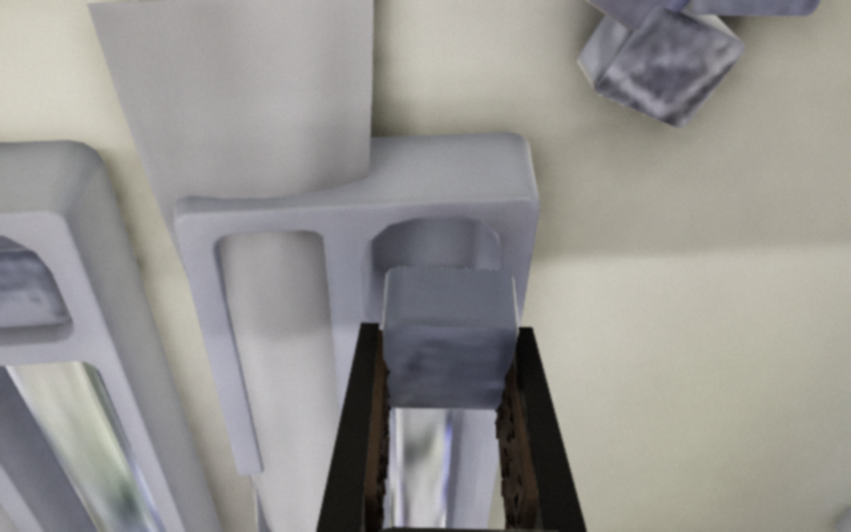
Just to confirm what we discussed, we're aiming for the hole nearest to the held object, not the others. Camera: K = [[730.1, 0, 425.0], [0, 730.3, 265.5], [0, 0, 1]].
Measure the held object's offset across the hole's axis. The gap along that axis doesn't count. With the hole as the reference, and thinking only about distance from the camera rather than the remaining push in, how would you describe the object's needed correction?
Further from the camera
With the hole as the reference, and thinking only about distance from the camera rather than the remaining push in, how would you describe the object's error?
Closer to the camera than the target
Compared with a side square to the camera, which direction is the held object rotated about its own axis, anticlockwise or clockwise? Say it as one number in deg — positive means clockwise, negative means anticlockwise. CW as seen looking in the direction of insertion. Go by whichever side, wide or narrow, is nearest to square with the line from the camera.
4
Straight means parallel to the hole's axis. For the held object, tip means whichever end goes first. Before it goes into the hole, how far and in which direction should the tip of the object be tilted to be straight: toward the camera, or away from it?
5° away from the camera
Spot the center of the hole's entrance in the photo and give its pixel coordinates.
(433, 280)
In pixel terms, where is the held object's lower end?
(446, 309)
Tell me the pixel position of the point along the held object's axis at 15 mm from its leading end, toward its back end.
(447, 363)
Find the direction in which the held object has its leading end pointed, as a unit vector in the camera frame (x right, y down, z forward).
[0.01, -0.74, 0.67]
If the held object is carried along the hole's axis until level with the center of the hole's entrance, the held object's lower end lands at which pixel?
(431, 233)
